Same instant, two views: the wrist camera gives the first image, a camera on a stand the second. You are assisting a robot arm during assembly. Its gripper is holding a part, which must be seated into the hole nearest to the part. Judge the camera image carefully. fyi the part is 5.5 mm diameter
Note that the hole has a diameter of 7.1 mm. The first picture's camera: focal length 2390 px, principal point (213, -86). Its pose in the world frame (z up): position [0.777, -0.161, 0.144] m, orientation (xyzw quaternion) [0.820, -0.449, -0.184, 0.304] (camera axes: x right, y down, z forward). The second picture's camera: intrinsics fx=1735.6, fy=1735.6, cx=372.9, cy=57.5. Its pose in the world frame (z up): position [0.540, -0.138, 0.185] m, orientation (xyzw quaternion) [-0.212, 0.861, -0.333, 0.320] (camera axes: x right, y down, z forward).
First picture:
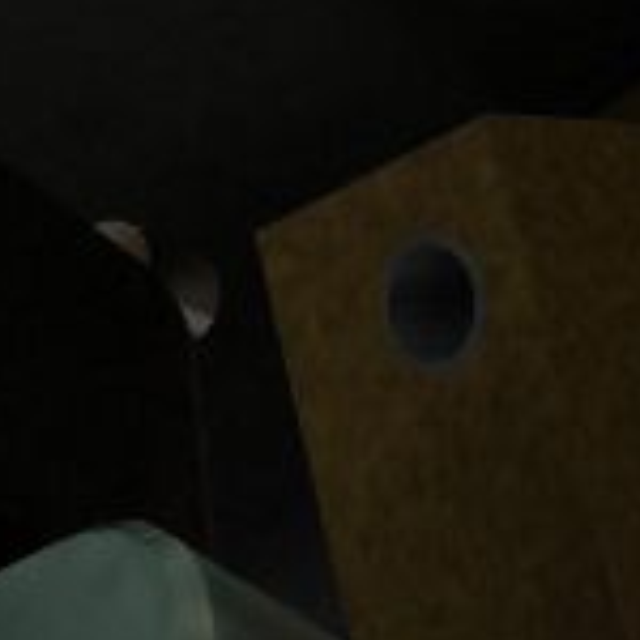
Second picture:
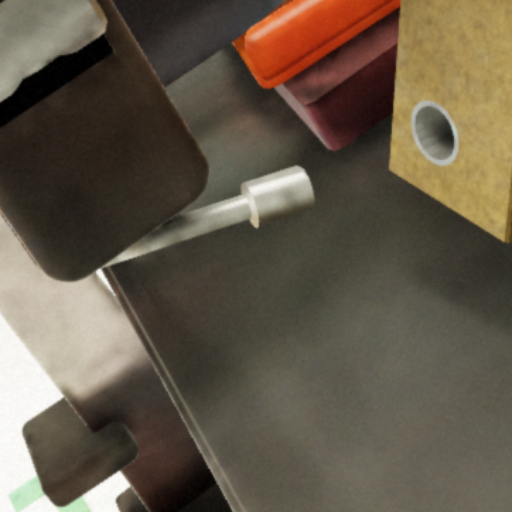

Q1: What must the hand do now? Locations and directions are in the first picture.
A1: Tilt the part's tail end 13° toward the bottom of the picture and 14° away from the viewer, pivoting on its leading end. Then guide it straight in.
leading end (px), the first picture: (181, 301)
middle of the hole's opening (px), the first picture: (431, 303)
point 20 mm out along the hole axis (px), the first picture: (188, 306)
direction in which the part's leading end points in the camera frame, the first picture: [0.54, 0.34, 0.77]
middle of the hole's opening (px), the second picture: (434, 133)
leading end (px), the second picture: (306, 187)
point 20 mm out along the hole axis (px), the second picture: (313, 184)
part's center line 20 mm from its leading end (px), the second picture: (146, 239)
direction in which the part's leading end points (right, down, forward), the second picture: [0.90, -0.28, 0.32]
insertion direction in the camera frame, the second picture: [0.74, -0.28, 0.61]
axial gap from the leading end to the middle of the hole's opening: 20.8 mm
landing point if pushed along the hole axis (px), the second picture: (432, 133)
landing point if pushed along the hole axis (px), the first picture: (434, 298)
